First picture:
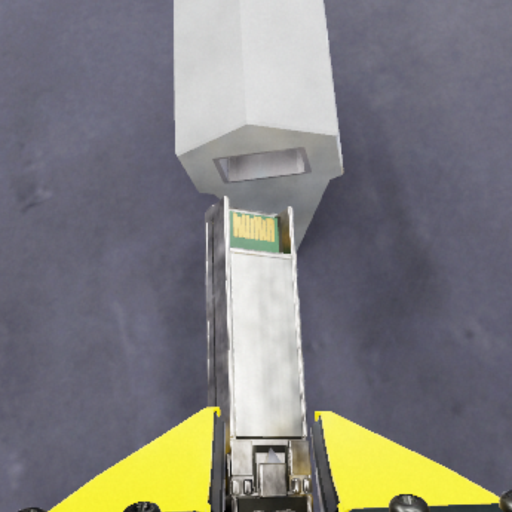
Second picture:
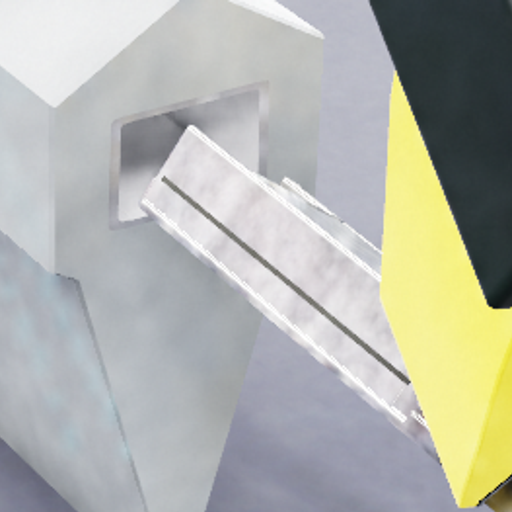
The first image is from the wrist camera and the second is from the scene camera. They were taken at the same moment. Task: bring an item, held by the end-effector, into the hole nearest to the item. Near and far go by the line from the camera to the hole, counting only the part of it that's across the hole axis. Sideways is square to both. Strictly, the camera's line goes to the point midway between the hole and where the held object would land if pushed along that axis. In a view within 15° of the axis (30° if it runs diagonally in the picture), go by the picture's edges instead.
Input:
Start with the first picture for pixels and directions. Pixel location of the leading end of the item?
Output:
[248, 206]
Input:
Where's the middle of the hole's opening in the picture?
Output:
[263, 166]
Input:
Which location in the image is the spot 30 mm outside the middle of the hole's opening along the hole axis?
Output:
[273, 327]
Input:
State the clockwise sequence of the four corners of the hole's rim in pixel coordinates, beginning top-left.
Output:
[217, 159], [300, 148], [306, 172], [228, 181]
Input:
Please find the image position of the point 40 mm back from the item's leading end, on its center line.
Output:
[258, 443]
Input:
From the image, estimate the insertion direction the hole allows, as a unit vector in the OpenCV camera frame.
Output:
[-0.06, -0.90, 0.42]
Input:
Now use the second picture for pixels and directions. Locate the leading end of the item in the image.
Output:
[210, 189]
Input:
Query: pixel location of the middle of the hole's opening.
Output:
[189, 155]
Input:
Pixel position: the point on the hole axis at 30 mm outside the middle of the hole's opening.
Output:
[378, 302]
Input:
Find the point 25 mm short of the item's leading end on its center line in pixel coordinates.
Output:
[367, 317]
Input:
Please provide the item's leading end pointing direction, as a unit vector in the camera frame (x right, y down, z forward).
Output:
[-0.50, -0.54, 0.68]
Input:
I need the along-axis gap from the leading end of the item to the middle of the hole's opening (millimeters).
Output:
8 mm
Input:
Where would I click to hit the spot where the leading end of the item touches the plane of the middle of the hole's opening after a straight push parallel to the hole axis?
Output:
[162, 151]
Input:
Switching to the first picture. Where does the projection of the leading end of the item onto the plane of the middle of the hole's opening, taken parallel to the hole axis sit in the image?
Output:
[246, 165]
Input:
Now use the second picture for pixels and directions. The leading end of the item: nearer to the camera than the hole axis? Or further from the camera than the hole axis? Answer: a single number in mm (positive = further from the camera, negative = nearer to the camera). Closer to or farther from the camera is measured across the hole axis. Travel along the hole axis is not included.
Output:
-3
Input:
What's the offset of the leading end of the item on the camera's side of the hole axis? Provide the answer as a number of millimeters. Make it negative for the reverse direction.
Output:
3
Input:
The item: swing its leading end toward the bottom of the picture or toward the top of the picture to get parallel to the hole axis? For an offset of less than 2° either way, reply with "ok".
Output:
ok
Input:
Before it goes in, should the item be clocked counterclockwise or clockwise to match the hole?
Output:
counterclockwise
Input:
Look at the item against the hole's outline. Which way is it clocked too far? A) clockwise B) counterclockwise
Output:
A
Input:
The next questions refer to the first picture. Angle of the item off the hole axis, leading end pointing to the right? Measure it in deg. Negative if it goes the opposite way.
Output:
1
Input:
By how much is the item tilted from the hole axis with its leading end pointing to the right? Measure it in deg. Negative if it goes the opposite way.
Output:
1
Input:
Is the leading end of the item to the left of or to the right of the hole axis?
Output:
Left
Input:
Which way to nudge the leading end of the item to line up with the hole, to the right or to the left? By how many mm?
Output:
Right, 3 mm
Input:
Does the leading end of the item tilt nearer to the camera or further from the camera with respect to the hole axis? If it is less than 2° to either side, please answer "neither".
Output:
neither
